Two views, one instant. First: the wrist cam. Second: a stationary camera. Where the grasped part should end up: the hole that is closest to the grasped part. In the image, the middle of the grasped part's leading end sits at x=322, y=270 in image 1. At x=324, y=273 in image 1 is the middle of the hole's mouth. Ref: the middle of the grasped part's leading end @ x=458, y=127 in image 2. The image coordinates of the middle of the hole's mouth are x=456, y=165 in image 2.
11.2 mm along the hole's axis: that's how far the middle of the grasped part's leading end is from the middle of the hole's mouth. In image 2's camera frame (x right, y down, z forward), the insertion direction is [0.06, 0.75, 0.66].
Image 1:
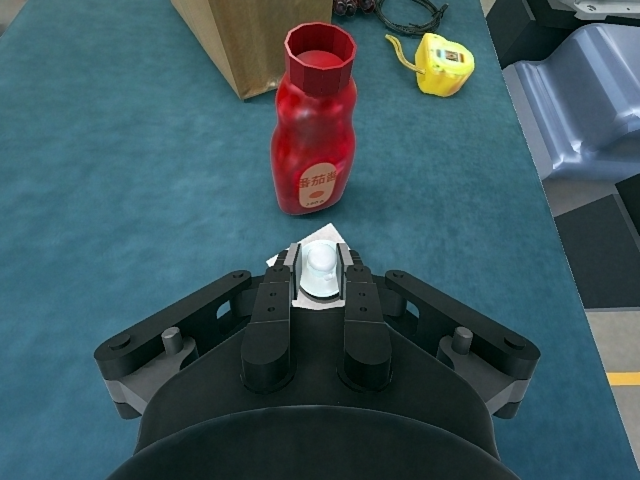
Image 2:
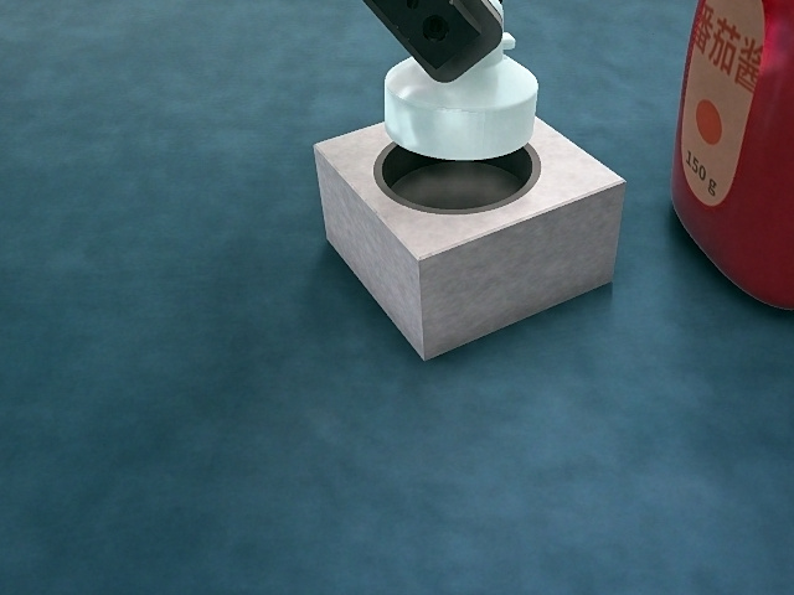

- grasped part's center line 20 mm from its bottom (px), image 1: x=322, y=263
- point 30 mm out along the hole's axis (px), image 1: x=328, y=266
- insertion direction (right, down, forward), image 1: [-0.08, 0.33, 0.94]
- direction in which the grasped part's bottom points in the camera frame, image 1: [0.03, 0.38, 0.92]
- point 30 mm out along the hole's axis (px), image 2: x=454, y=70
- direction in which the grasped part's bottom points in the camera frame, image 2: [-0.01, 0.81, 0.58]
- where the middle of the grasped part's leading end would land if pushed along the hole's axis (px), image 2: x=459, y=161
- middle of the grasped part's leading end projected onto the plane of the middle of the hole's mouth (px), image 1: x=321, y=273
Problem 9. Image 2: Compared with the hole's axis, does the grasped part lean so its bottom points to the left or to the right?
left
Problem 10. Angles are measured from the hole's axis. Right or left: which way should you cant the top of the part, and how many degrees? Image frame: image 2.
Left, 4 degrees
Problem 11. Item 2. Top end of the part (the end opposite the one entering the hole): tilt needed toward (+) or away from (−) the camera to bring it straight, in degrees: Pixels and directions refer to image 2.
6°
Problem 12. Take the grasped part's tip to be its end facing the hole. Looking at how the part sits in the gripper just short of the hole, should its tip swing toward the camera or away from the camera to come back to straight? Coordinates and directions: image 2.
Its tip should swing 6° away from the camera.
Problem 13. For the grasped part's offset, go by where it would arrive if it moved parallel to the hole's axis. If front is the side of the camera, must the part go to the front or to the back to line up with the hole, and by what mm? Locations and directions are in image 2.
To the front, 2.2 mm.
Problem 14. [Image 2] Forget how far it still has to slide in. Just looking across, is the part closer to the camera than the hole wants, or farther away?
farther away
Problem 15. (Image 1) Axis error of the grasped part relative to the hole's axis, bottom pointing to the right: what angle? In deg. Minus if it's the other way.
6
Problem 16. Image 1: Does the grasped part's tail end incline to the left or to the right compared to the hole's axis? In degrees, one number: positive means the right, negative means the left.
-6
